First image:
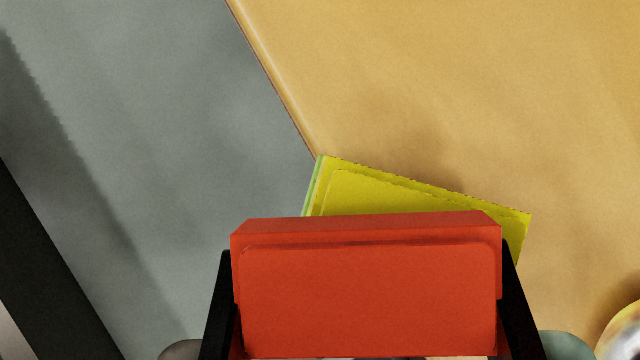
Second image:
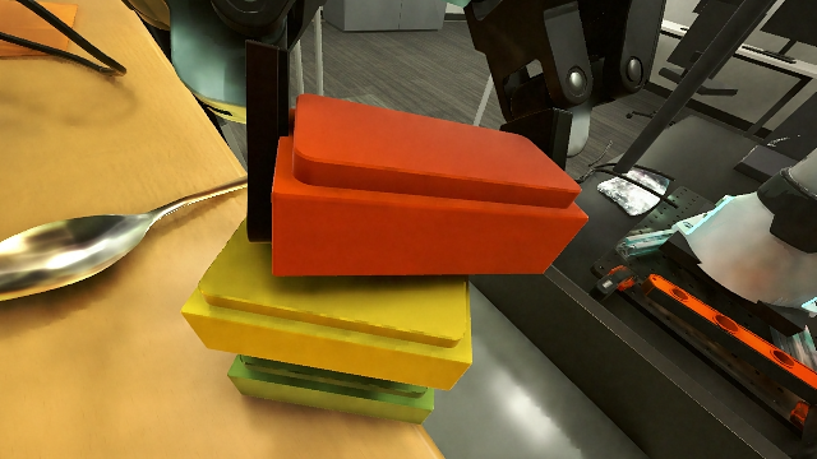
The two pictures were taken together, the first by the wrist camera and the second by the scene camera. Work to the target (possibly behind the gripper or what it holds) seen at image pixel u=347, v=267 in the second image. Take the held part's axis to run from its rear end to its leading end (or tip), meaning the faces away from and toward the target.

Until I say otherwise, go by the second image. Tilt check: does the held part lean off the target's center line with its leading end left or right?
left

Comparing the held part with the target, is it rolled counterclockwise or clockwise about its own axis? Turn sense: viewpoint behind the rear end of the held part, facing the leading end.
counterclockwise

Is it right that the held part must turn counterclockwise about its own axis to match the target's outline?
no

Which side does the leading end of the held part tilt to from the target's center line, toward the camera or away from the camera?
toward

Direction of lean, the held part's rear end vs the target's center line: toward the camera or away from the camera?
away

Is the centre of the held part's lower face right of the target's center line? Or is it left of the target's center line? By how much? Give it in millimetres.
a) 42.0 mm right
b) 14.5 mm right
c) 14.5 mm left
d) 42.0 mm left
b

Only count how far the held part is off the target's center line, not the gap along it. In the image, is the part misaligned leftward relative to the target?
No

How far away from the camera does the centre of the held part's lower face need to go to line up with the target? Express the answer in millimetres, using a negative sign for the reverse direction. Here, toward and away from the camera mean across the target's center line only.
-11.0

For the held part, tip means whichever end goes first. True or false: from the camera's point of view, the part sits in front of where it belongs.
False
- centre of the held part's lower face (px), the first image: (364, 270)
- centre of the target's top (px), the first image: (420, 239)
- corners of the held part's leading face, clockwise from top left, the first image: (245, 218), (482, 209), (484, 323), (254, 328)
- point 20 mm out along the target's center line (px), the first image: (439, 253)
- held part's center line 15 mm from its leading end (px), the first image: (365, 289)
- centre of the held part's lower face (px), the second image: (413, 227)
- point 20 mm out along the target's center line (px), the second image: (349, 205)
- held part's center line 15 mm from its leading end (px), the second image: (431, 178)
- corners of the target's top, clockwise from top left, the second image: (251, 206), (465, 248), (468, 342), (188, 291)
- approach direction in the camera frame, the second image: [-0.16, 0.69, 0.71]
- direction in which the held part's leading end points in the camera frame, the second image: [-0.27, 0.74, 0.62]
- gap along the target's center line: 5.7 mm
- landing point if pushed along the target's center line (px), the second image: (409, 242)
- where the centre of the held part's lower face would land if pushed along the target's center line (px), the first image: (361, 266)

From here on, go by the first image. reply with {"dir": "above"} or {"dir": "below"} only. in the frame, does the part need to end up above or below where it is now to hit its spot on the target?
{"dir": "above"}

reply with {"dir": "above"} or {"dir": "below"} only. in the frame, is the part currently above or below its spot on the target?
{"dir": "below"}

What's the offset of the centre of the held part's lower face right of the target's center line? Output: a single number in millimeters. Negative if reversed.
-16.6

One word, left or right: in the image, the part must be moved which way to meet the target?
right
